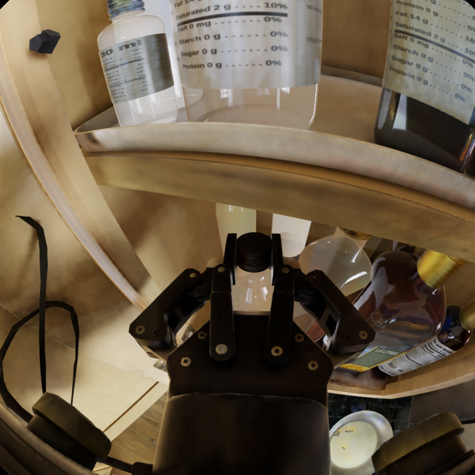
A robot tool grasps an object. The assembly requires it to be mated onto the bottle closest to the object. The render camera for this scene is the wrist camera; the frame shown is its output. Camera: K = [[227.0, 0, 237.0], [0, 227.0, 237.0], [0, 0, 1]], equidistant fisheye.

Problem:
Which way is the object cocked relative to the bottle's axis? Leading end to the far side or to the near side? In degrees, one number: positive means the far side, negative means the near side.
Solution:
-13
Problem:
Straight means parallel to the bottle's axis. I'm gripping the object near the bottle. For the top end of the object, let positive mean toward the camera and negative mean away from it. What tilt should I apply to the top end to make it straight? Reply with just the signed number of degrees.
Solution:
13
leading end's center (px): (254, 260)
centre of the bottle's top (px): (254, 263)
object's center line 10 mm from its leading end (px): (254, 251)
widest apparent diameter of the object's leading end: 36 px
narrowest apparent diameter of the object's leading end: 24 px
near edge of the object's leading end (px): (254, 272)
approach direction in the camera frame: [0.06, 0.65, 0.76]
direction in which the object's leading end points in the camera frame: [0.05, 0.81, 0.59]
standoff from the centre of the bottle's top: 5 mm
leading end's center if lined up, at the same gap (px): (254, 259)
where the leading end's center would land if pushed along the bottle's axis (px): (254, 263)
